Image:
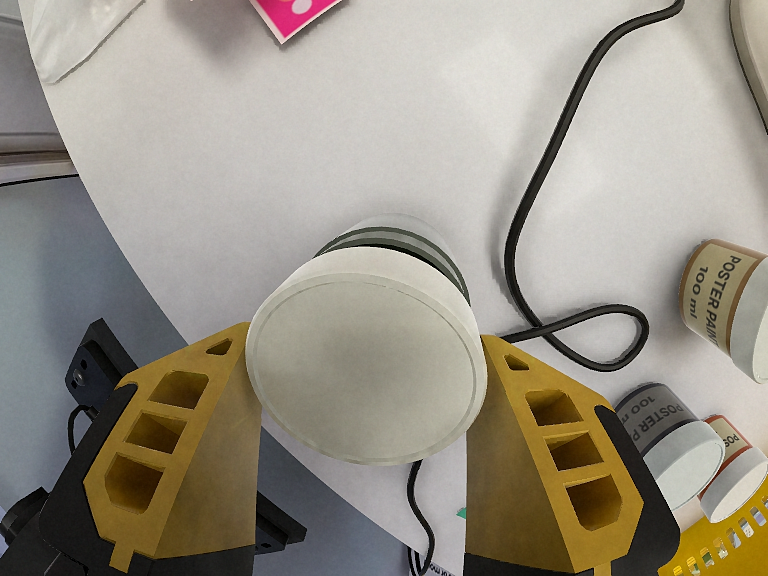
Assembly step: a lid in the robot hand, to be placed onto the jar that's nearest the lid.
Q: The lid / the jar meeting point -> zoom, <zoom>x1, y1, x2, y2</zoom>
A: <zoom>140, 196, 520, 576</zoom>
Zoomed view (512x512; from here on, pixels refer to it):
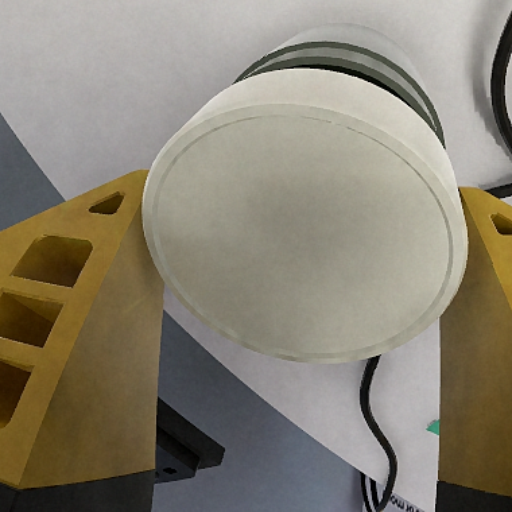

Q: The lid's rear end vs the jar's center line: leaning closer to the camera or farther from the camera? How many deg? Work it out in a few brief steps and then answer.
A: If it were straight, the lid would be seen about 29° from end-on
It's seen about 34° from end-on
Its rear end leans 34 - 29 = 5° farther from the camera, so its leading end points closer to the camera
=> 5° farther

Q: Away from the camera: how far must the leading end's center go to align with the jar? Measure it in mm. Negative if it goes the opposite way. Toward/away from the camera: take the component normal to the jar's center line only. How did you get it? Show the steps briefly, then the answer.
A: Leading end at (310, 210), jar at (318, 183)
Gap along the axis ≈ 3.9 mm
Pushed straight on, it lands at (312, 200)
Its miss has a component of 18.5 px farther from the camera
Scale that way ≈ 4.64 px/mm
Offset = 18.5 / 4.64 = 4.0 mm
=> -4.0

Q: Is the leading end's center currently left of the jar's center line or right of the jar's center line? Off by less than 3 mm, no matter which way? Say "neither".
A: neither
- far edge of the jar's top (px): (289, 280)
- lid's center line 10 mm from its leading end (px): (300, 242)
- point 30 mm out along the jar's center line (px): (291, 276)
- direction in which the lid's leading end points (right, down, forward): [0.13, -0.38, 0.92]
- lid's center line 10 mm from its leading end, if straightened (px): (301, 238)
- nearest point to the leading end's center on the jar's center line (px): (316, 192)
